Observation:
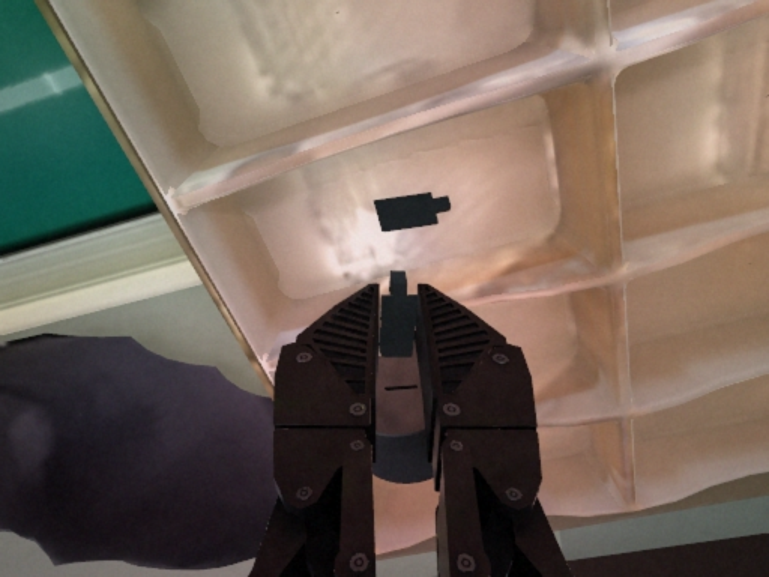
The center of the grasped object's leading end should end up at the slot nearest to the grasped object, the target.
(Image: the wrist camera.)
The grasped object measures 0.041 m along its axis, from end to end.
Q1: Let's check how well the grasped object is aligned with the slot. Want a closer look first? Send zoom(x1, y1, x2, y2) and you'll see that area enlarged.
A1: zoom(280, 220, 490, 430)
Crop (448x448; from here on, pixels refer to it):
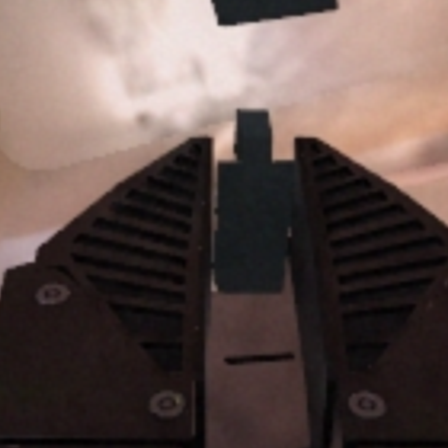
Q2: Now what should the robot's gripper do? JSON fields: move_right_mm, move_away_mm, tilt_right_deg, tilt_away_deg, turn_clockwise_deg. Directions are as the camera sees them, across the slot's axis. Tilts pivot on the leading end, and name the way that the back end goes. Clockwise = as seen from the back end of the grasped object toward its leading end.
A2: {"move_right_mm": -0.1, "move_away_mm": -0.2, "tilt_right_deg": -10, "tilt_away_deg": 2, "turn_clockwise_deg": 0}
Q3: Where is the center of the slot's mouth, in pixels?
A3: (259, 358)
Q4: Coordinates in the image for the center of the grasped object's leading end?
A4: (248, 294)
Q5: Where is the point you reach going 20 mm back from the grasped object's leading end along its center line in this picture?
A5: (252, 212)
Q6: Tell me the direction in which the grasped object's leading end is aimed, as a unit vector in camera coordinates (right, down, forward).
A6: [-0.02, 0.85, 0.52]
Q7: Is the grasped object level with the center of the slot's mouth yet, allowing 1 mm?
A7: No
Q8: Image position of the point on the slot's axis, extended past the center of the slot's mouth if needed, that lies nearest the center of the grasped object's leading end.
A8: (248, 295)
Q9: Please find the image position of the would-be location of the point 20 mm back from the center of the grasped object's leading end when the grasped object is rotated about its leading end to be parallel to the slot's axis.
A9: (234, 212)
